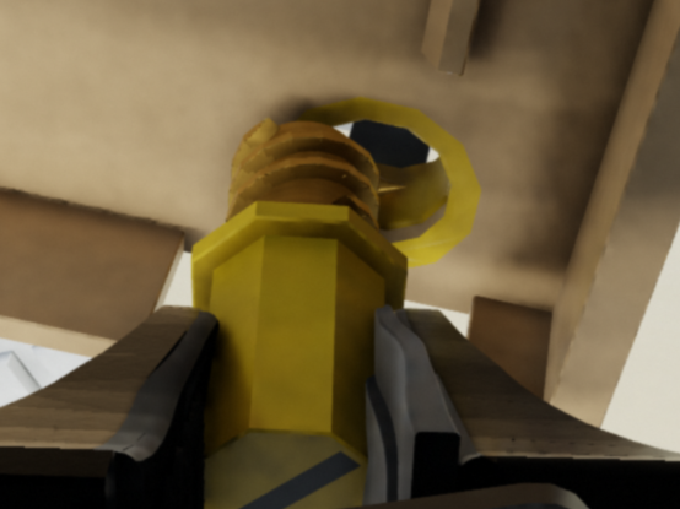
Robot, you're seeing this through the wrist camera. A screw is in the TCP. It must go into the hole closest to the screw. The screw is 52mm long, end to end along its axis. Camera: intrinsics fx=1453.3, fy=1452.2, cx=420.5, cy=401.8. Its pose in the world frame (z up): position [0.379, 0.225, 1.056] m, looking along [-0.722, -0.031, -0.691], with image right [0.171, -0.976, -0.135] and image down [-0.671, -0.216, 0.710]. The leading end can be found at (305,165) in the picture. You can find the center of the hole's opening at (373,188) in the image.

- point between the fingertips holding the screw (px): (292,404)
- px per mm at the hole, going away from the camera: 6.1
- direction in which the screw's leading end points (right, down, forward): [-0.02, -0.74, 0.67]
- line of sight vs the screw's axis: 38.8°
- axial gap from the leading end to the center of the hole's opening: 3.7 mm
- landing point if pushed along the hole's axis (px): (311,147)
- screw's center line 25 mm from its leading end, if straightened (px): (263,297)
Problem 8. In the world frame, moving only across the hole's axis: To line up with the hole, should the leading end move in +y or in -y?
-y
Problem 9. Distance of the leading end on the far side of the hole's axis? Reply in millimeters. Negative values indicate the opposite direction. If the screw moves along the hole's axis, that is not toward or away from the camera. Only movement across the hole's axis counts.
-3.4
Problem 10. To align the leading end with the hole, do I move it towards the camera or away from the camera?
away
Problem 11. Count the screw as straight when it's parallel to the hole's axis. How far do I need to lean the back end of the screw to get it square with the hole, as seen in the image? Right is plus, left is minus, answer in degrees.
-9.1°
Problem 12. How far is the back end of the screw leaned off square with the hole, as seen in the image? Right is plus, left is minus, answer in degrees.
9.1°
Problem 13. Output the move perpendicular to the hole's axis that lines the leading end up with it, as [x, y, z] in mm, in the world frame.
[-4.2, -8.7, 0.0]
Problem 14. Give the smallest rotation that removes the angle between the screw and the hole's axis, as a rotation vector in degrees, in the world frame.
[-9, 1, 0]
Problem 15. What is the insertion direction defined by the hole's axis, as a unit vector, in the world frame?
[0.00, 0.00, -1.00]
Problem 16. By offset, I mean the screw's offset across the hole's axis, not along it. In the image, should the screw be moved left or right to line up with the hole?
Right
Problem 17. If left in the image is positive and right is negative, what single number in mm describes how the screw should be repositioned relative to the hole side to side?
-9.0 mm
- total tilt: 9.1°
